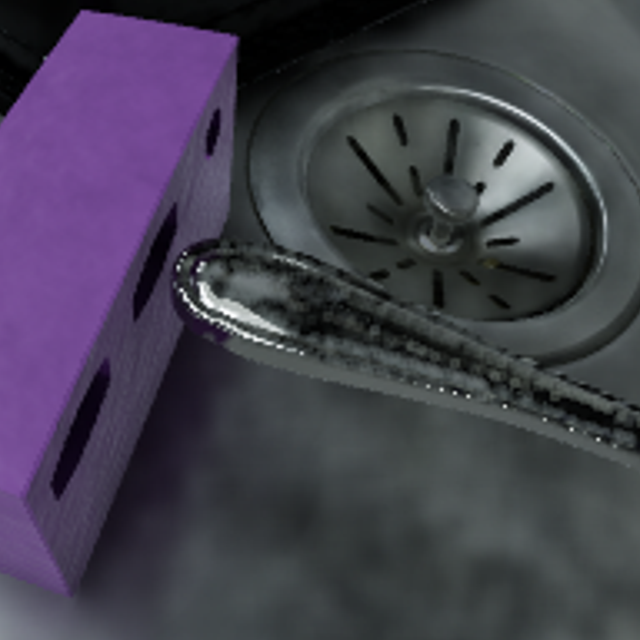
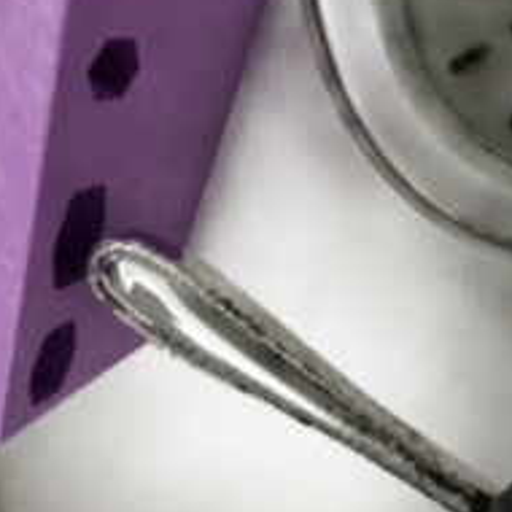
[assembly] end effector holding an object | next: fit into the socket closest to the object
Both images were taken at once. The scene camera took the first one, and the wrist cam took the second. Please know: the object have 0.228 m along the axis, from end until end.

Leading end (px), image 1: [174, 270]
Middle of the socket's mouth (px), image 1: [156, 260]
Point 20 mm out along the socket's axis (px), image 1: [271, 290]
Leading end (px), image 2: [97, 250]
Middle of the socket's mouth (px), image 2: [79, 238]
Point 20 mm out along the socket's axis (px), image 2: [173, 296]
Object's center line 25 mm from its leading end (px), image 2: [211, 325]
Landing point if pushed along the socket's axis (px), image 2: [81, 241]
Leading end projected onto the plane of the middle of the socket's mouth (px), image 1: [155, 265]
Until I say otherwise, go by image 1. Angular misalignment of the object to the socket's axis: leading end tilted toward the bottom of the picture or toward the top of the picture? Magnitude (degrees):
3.2 deg up
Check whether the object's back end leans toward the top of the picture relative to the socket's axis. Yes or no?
No
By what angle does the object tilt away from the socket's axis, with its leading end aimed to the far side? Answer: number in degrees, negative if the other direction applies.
1.2
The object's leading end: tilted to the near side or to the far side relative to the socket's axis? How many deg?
1.2 deg to the far side
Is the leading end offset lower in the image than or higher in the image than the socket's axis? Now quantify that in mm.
1.0 mm lower
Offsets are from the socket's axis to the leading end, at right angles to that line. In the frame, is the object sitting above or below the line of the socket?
Below
